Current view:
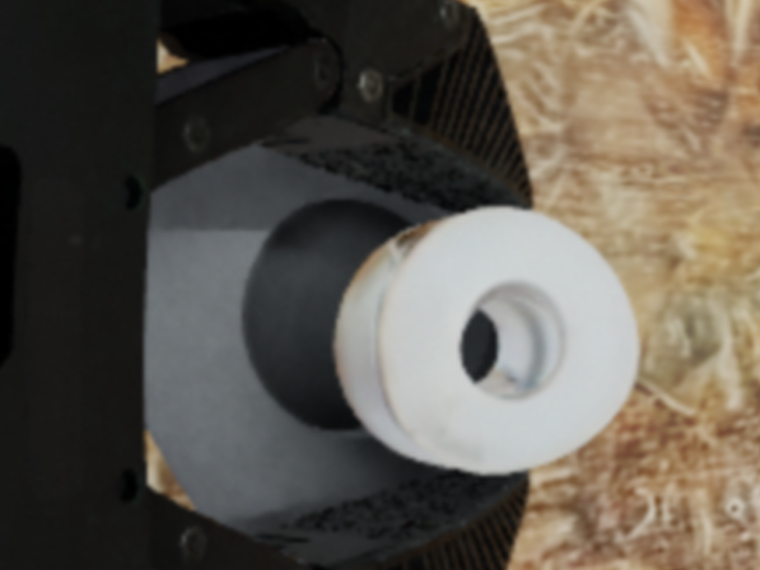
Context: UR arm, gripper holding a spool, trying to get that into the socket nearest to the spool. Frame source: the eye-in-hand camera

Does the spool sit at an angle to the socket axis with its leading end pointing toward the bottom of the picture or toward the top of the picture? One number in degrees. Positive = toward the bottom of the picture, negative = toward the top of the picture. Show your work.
Leading end at (458, 346)
30 mm back along its center line: (513, 347)
If it were straight, that would be at (513, 348)
The difference has a component of 0.7 px toward the top of the picture
At about 5.43 px/mm, that's 0.7 / 5.43 = 0.1 mm
Its tail end leans asin(0.1 / 30) = 0° that way
Answer: 0
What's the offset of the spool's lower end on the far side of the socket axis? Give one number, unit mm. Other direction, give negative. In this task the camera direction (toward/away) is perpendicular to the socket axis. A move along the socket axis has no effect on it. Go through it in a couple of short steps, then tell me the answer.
Leading end at (458, 346), socket at (370, 317)
Gap along the axis ≈ 4.0 mm
Pushed straight in, it lands at (452, 346)
Its miss has a component of 81.5 px further from the camera
Scale that way ≈ 4.42 px/mm
Offset = 81.5 / 4.42 = 18.4 mm
Answer: +18.4
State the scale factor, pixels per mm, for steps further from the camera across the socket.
4.5
